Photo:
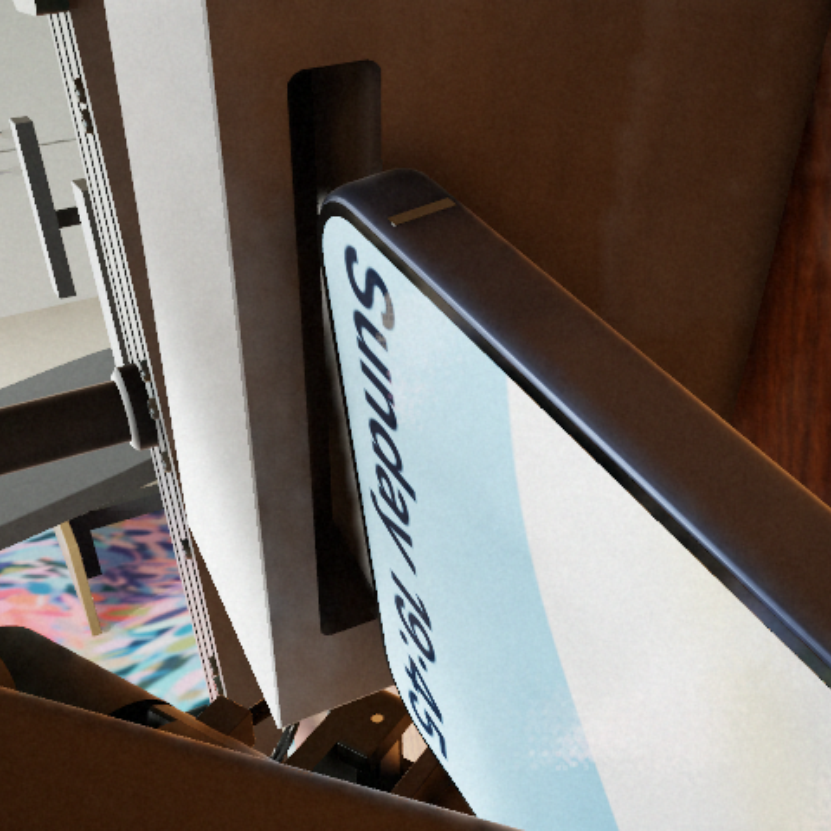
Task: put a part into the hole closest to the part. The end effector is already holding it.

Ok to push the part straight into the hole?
No. Swing the part's back end 5° left and 2° away from the camera, pivoting on its leading end. Roll it 5° clockwise, as seen from its back end. Shift the part 6.0 mm towards the camera. Then slide it straight in.
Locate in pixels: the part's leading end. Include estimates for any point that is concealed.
[384, 457]
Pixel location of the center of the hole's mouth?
[345, 400]
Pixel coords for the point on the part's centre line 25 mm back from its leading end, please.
[503, 603]
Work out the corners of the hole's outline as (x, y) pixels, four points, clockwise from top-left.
[285, 72], [381, 57], [384, 616], [320, 638]
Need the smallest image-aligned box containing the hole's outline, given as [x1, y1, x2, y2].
[285, 57, 384, 638]
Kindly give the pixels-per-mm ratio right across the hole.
9.3
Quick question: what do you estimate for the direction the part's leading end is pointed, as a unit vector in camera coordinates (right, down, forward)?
[-0.52, -0.53, 0.67]
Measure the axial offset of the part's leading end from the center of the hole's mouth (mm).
4.6
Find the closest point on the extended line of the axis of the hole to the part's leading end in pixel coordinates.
[361, 426]
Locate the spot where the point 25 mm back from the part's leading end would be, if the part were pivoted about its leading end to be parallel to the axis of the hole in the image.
[488, 621]
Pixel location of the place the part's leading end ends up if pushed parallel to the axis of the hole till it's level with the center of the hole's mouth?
[367, 432]
